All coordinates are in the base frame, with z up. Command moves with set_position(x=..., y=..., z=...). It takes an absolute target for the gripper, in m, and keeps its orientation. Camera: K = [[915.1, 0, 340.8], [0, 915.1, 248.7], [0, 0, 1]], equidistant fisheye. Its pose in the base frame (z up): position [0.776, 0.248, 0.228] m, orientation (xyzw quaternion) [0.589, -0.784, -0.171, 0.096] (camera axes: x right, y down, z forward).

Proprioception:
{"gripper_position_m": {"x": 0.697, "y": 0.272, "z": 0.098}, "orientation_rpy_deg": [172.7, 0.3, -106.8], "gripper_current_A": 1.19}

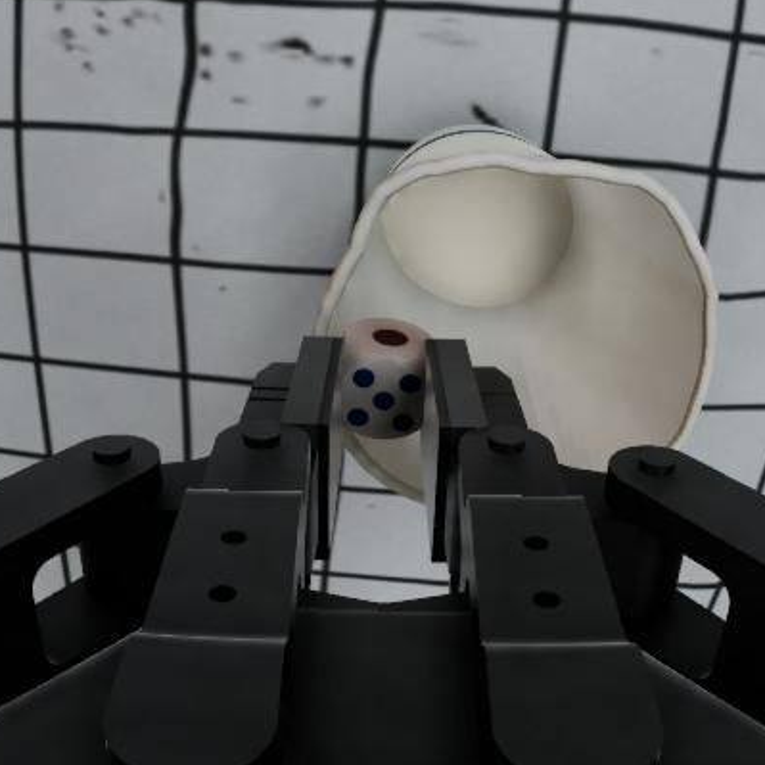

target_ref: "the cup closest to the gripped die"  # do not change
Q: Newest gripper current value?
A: 1.19 A

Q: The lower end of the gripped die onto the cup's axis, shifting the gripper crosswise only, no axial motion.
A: set_position(x=0.691, y=0.246, z=0.098)
